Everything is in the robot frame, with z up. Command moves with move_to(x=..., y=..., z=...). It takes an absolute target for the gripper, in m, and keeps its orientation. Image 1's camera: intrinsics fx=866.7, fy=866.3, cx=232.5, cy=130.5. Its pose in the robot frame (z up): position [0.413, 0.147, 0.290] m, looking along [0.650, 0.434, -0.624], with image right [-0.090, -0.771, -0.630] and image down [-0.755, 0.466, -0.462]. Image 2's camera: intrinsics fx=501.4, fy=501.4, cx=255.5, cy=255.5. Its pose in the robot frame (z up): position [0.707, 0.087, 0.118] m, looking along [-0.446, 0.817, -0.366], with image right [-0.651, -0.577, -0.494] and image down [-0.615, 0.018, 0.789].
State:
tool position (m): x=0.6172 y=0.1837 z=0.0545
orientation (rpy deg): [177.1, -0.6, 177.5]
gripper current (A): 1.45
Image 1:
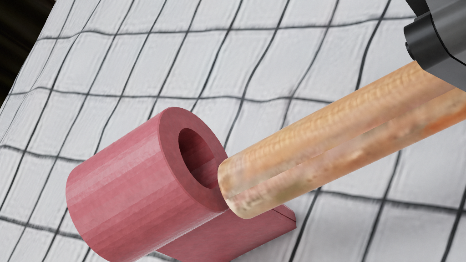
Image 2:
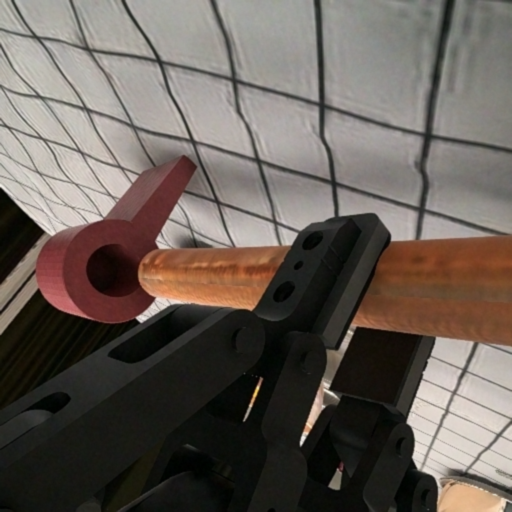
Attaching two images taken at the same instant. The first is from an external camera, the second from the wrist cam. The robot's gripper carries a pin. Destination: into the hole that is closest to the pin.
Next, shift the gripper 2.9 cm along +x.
move_to(x=0.6462, y=0.1837, z=0.0545)
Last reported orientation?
[177.1, -0.6, 177.5]
